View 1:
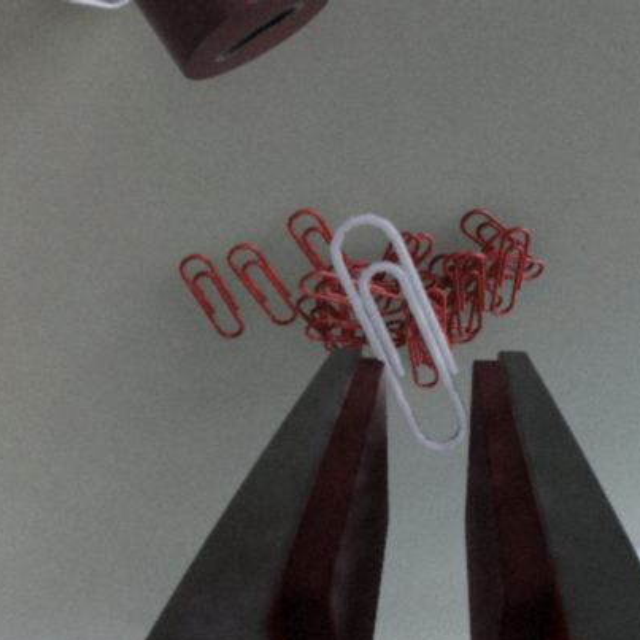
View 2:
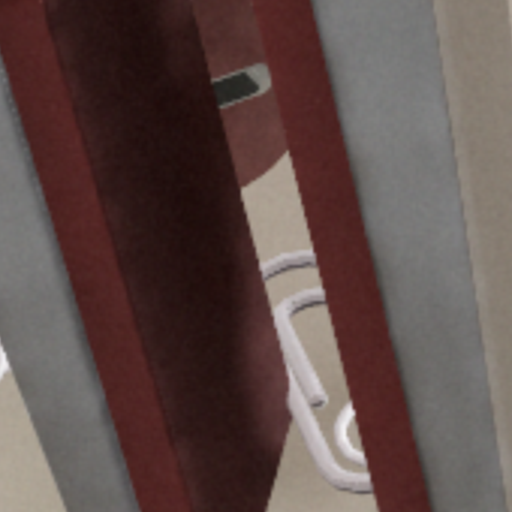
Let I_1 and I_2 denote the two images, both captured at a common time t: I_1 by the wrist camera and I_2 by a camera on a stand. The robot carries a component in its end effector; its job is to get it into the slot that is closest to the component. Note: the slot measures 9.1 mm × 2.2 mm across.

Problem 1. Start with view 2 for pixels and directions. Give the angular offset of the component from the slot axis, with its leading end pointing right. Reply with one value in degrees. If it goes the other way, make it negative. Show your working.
Leading end at [282, 258]
10 mm back along its center line: [317, 324]
If it were straight, that would be at [335, 320]
The difference has a component of 17.8 px left
At about 14.09 px/mm, that's 17.8 / 14.09 = 1.3 mm
Its back end leans asin(1.3 / 10) = 7° that way, so its leading end points right
Answer: 7
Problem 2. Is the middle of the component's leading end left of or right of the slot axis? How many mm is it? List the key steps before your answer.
Leading end at [282, 258], slot at [207, 97]
Gap along the axis ≈ 22.5 mm
Pushed straight in, it lands at [181, 139]
Its miss has a component of 25.1 px left
Scale that way ≈ 12.16 px/mm
Offset = 25.1 / 12.16 = 2.1 mm
Answer: Left, 2.1 mm
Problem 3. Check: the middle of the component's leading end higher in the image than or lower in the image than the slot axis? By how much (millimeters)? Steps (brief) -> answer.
Leading end at [282, 258], slot at [207, 97]
Gap along the axis ≈ 22.5 mm
Pushed straight in, it lands at [181, 139]
Its miss has a component of 38.2 px down in the image
Scale that way ≈ 11.78 px/mm
Offset = 38.2 / 11.78 = 3.2 mm
Answer: Lower, 3.2 mm
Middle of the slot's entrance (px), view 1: [258, 31]
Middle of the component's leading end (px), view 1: [351, 216]
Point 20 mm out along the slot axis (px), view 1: [358, 184]
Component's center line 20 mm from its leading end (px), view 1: [422, 374]
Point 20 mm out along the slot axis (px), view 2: [298, 198]
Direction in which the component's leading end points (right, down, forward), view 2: [-0.16, -0.43, 0.89]
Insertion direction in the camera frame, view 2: [-0.29, -0.40, 0.87]
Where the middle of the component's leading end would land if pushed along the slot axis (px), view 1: [243, 50]
